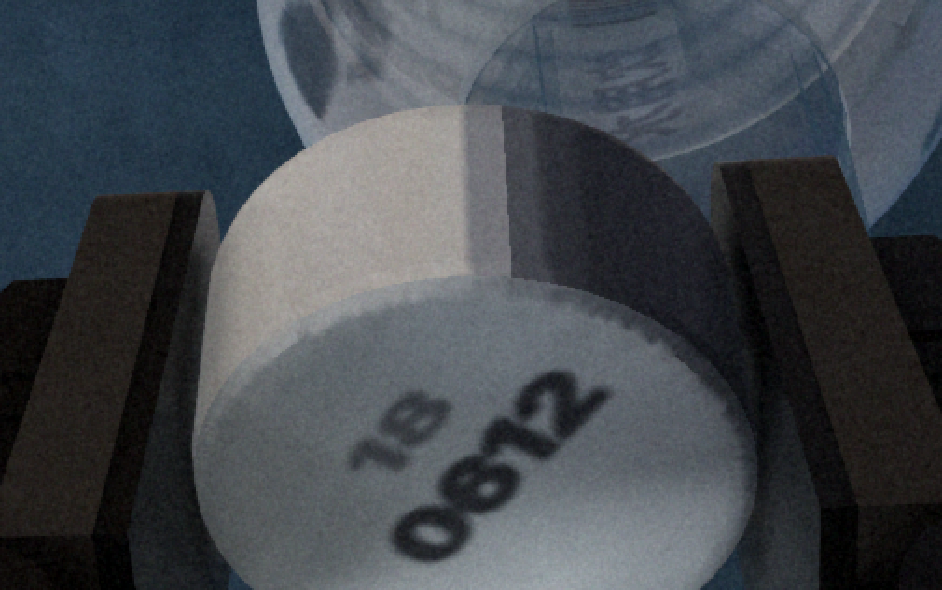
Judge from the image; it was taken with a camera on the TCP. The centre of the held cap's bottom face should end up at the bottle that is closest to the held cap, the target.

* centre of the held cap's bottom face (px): (466, 297)
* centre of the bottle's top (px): (670, 249)
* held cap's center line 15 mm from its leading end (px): (472, 484)
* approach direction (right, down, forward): [0.08, -0.44, 0.90]
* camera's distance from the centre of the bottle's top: 13.5 cm
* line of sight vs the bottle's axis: 30°
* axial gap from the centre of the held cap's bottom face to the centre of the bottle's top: 6 mm
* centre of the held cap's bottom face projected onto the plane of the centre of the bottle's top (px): (464, 248)
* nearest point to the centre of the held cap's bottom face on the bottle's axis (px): (680, 298)
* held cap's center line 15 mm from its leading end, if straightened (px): (471, 443)
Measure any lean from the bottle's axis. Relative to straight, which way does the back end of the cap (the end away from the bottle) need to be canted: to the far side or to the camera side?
Camera side
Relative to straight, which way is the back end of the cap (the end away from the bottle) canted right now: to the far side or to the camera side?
Far side
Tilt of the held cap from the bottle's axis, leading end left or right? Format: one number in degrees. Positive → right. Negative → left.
1
